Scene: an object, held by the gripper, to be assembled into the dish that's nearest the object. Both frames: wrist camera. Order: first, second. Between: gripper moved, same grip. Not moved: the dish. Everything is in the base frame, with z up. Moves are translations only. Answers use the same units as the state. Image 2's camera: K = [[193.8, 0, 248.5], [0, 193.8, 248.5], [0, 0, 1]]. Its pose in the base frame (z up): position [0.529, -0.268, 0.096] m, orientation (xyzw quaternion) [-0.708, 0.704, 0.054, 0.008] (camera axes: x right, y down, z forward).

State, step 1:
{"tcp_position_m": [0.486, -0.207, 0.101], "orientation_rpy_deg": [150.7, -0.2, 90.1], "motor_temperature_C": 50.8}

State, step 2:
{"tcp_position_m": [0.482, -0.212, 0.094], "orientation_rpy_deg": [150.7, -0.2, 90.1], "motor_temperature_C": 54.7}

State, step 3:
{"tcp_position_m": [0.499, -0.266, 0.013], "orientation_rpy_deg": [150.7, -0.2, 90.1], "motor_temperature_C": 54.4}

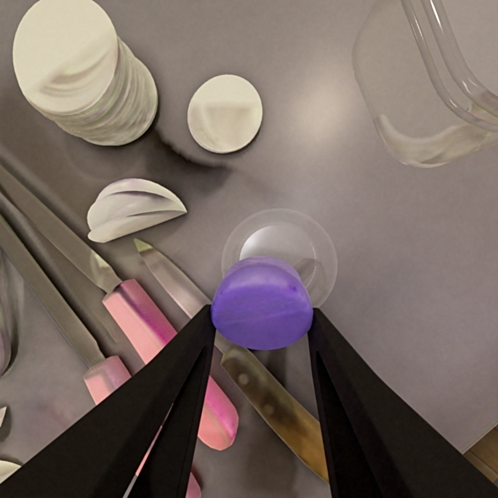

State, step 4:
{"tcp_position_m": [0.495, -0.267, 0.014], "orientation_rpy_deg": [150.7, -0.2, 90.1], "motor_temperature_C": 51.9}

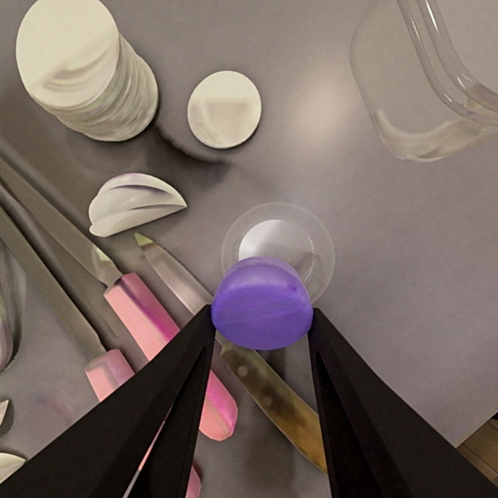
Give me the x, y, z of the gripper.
[0.495, -0.267, 0.014]

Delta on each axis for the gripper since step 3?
[-0.004, -0.001, 0.001]

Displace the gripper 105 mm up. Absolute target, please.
[0.495, -0.267, 0.119]
